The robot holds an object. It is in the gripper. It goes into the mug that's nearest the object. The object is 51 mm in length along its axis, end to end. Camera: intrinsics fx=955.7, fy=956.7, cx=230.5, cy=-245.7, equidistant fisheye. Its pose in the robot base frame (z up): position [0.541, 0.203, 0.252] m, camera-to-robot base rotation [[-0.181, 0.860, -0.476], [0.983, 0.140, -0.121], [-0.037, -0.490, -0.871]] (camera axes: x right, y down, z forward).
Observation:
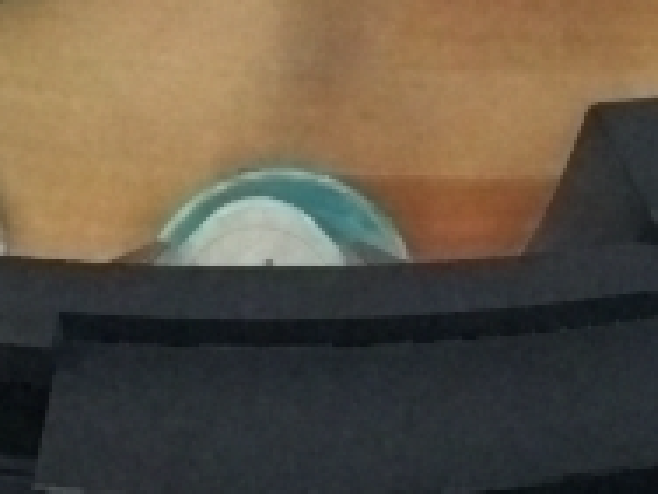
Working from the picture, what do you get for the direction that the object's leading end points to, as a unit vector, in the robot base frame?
[-0.09, -0.02, -1.00]
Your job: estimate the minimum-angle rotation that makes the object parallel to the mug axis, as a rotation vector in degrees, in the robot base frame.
[1, -5, 0]
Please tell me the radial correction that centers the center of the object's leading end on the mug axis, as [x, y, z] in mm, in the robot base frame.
[7.4, 5.7, 0.0]
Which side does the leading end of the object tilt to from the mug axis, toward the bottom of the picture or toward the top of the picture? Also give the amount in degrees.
Can't tell exactly from this view: probably between 73 degrees up and 12 degrees down. A closer look or another angle would help.
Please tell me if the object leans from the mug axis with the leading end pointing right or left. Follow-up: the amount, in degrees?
Unclear from this view: somewhere between 68 degrees left and 12 degrees right. A closer look or another angle would help.
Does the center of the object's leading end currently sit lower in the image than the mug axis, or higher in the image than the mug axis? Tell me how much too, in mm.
8.3 mm higher
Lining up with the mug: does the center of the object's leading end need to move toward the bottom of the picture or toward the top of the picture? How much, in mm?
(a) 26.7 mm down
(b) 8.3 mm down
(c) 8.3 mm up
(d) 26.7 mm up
b
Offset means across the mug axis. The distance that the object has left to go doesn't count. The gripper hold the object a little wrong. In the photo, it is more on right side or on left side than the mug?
Left side
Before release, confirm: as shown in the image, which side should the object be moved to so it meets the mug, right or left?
Right
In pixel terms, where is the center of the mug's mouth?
(279, 301)
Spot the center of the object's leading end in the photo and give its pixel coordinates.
(258, 264)
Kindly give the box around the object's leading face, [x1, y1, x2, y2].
[188, 197, 329, 330]
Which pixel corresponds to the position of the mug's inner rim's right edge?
(410, 296)
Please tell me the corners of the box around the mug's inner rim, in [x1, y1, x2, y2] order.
[149, 176, 410, 424]
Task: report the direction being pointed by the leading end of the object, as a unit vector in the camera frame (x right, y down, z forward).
[0.03, 0.41, 0.91]
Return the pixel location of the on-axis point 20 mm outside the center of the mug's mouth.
(280, 307)
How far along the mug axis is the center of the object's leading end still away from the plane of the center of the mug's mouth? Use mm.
Unclear from nearly end-on: about 0 to 17 mm. A side view would settle it.
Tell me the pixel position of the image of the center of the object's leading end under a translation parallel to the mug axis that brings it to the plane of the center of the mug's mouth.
(259, 264)
